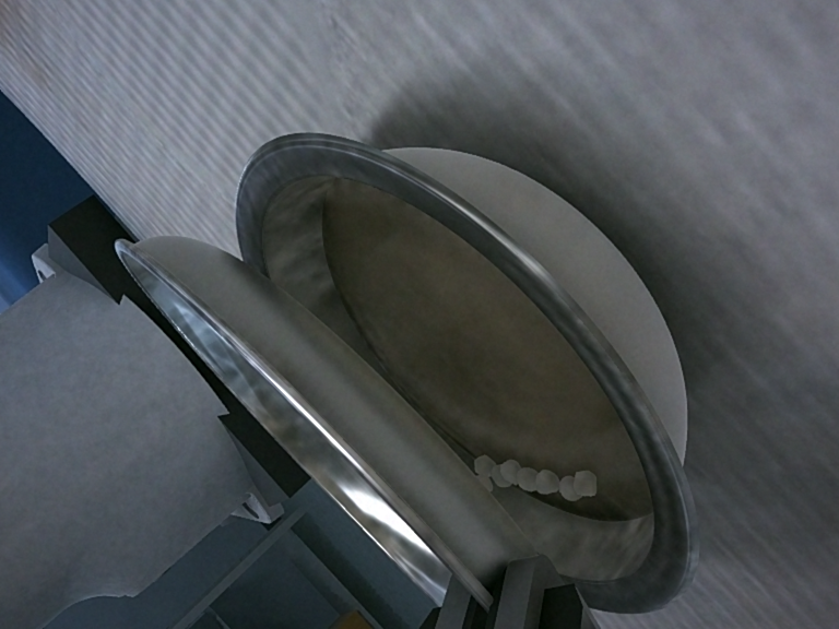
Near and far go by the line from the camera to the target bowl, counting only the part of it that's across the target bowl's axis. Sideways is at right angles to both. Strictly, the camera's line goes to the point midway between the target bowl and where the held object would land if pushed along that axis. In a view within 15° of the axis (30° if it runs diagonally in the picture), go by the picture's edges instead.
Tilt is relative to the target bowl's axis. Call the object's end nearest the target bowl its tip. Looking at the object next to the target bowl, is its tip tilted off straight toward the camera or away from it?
Its tip is tilted off toward the camera.

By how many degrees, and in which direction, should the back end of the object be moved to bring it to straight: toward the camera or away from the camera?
12.3°, toward the camera

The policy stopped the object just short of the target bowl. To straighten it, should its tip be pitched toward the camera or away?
Its tip should be pitched away from the camera.
